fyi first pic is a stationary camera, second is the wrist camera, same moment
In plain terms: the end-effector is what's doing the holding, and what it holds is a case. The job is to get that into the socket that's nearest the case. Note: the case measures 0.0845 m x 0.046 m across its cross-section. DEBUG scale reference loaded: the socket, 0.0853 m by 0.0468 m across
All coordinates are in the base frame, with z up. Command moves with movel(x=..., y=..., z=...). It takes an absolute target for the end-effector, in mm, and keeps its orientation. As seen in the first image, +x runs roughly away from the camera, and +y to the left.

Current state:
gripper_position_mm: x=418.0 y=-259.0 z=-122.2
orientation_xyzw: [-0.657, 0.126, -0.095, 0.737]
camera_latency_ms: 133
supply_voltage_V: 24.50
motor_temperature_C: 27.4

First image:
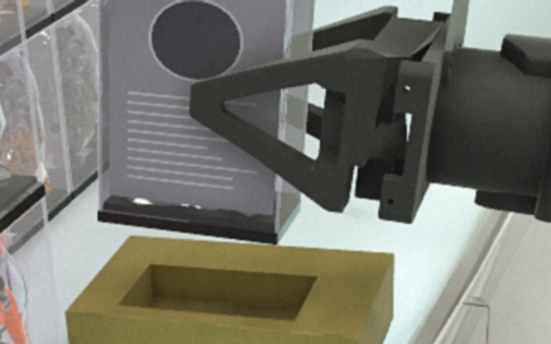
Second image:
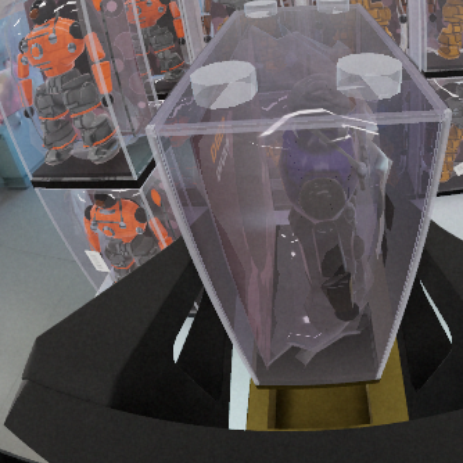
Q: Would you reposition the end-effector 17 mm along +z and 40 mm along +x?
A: movel(x=458.0, y=-259.0, z=-105.2)
